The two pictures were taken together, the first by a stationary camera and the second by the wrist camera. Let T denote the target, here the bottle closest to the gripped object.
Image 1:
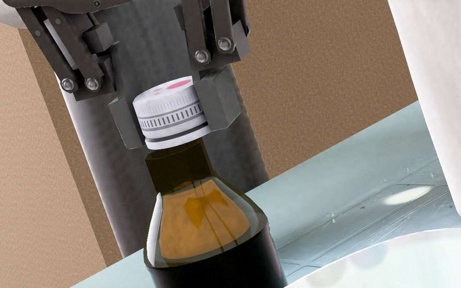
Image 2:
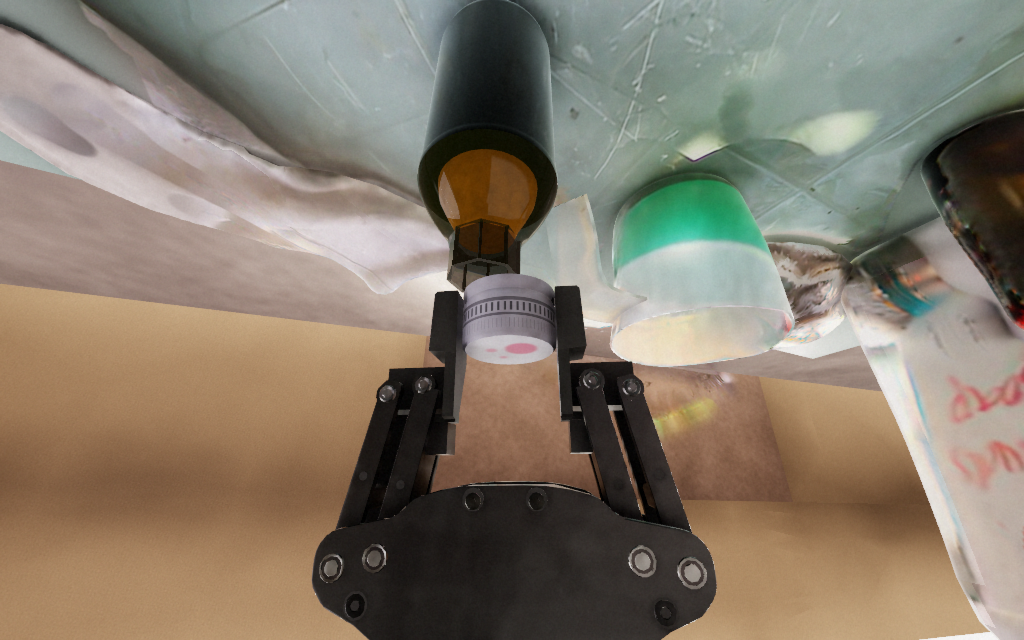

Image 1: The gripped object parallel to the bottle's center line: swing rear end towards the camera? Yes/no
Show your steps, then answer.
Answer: If it were straight, the gripped object would be seen about 80° from end-on
It's seen about 78° from end-on
Its rear end leans 80 - 78 = 2° towards the camera, so its leading end points away from the camera
Final answer: no
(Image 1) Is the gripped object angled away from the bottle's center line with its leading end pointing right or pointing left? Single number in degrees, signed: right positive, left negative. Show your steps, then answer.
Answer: Leading end at [184, 134]
10 mm back along its center line: [175, 109]
If it were straight, that would be at [175, 109]
The difference has a component of 0.0 px right
At about 2.7 px/mm, that's 0.0 / 2.7 = 0.0 mm
Its rear end leans asin(0.0 / 10) = 0° that way
Final answer: 0
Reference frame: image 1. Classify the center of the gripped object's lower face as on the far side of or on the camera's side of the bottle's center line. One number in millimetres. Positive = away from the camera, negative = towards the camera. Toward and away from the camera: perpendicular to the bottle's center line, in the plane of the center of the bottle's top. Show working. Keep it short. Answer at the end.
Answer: Image 1: leading end at [184, 134], bottle at [173, 148]
Image 2: leading end at [509, 296], bottle at [483, 279]
Let g be the gap along the axis, d the offset away from image 1's camera, and s the offset to the right in image 1
s ≈ 5.6 mm
In image 1 it looks 3.7 mm out along the axis: 0.98 g + 0.19 d = 3.7
In image 2 it looks 8.5 mm across the axis (right is positive): -0.64 d + 0.77 s = 8.5
Solving: g = 5.0 mm, d = -6.5 mm
Final answer: -6.5
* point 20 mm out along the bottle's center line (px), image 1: [156, 99]
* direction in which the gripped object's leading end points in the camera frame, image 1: [0.31, 0.92, 0.23]
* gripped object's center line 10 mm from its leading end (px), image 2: [509, 325]
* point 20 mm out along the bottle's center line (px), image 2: [480, 336]
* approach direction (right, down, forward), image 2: [0.02, -0.90, 0.43]
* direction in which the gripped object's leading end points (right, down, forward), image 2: [0.00, -0.91, 0.40]
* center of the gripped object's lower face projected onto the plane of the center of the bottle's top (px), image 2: [509, 283]
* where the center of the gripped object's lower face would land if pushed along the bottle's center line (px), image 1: [188, 146]
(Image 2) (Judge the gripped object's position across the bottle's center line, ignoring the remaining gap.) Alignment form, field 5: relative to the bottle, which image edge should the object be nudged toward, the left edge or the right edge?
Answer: Left edge
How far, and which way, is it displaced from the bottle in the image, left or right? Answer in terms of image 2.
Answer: 8.5 mm right
